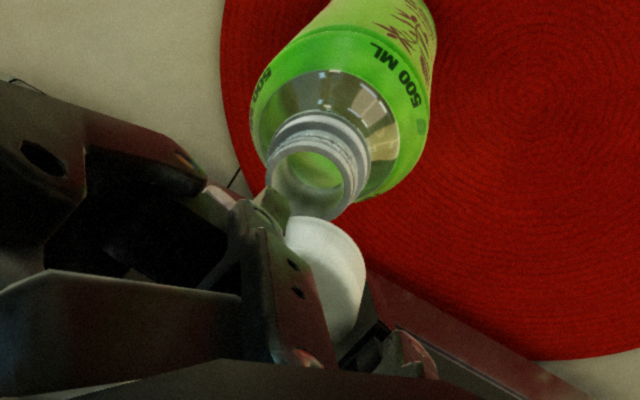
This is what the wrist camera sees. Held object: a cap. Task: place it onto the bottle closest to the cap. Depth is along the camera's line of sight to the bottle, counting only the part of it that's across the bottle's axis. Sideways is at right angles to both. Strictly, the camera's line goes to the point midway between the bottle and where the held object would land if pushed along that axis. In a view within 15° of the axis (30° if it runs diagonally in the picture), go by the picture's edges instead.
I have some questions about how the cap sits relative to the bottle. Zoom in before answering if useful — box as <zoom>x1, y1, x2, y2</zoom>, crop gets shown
<zoom>200, 90, 460, 350</zoom>
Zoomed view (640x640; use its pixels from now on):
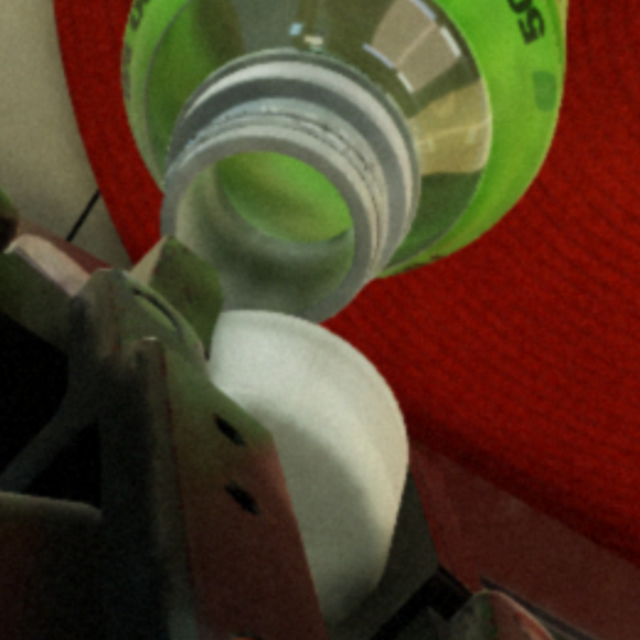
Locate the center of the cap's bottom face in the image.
x=263, y=436
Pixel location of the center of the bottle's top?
x=264, y=237
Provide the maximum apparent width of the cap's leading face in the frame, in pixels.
292
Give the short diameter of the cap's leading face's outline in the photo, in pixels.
245
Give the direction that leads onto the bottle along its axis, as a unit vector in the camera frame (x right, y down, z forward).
[0.18, -0.43, 0.88]
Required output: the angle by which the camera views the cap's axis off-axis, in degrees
33.0
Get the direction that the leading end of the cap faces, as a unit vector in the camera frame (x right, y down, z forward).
[0.17, -0.42, 0.89]
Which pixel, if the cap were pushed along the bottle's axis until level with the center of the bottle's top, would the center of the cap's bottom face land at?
x=310, y=312
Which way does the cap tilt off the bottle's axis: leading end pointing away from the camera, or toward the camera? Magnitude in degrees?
0.9 degrees away
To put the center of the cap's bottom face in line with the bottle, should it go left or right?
Left
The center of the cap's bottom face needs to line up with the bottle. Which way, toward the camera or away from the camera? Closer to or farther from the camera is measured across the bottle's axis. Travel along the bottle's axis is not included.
Toward
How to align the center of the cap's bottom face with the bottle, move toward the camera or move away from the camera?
Toward
